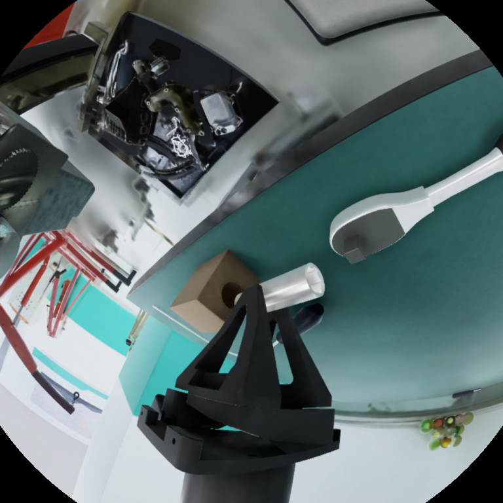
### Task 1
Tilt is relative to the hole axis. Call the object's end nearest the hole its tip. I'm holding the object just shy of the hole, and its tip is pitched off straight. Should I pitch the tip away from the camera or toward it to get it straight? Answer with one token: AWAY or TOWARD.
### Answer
AWAY

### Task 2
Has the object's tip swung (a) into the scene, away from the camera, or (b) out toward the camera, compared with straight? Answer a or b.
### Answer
b

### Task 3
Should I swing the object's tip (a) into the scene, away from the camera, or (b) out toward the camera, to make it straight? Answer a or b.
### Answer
a

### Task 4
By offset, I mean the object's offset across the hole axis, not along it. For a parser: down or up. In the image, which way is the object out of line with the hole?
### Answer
down

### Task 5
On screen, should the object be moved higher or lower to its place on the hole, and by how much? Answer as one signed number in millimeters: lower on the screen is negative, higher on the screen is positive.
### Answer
+9 mm

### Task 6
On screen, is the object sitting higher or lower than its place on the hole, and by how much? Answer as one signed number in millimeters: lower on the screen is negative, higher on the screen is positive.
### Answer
-9 mm

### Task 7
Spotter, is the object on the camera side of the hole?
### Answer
No

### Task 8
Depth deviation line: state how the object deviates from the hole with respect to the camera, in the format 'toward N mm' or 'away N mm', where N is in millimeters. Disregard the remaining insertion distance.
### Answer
away 4 mm

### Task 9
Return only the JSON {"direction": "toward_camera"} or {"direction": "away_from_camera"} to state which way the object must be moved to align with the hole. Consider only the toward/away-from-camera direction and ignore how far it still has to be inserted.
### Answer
{"direction": "toward_camera"}

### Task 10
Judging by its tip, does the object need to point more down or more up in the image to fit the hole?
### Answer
up

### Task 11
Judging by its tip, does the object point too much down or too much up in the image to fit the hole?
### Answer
down

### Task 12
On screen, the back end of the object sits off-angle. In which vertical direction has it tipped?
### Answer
Up
